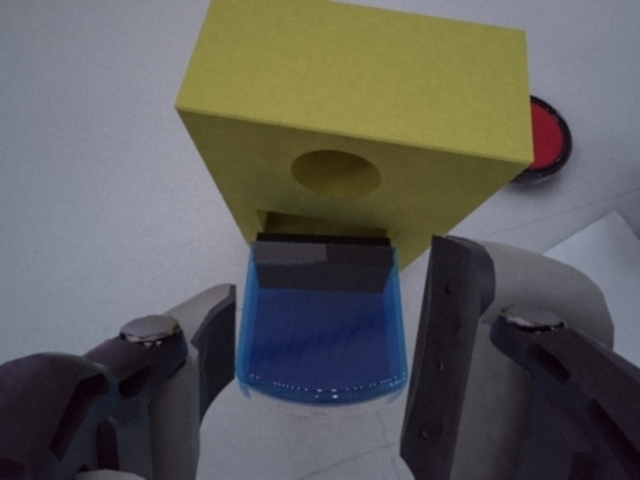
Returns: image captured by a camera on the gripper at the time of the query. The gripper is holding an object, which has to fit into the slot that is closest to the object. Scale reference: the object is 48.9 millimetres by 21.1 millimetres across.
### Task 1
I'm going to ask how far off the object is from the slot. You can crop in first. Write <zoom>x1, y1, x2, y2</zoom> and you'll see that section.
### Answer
<zoom>150, 130, 500, 480</zoom>
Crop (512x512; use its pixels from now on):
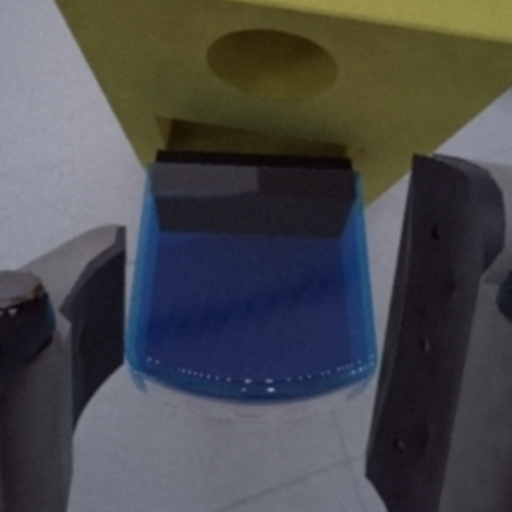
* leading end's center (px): (252, 174)
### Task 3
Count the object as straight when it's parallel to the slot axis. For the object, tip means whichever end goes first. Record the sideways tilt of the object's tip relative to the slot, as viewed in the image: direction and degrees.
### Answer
Left, 6°
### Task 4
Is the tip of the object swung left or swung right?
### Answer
It's swung left.
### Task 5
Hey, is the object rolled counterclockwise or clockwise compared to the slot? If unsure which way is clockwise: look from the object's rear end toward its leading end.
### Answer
counterclockwise
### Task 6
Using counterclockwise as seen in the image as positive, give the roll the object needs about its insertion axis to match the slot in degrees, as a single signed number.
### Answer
-2
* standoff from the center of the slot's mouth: 8.3 mm
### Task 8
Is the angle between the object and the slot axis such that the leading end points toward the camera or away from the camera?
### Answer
away
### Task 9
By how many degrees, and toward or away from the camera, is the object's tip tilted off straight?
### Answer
24 degrees, away from the camera.
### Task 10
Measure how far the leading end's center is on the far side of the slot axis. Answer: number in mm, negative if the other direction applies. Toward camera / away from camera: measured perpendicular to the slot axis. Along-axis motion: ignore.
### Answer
-3.2
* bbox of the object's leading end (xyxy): [157, 146, 351, 200]
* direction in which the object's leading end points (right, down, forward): [0.02, -0.74, 0.67]
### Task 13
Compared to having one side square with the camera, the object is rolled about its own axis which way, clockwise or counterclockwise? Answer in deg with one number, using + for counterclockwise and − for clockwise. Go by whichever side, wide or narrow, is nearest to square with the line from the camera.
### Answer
-2
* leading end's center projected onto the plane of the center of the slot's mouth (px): (257, 144)
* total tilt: 24 deg
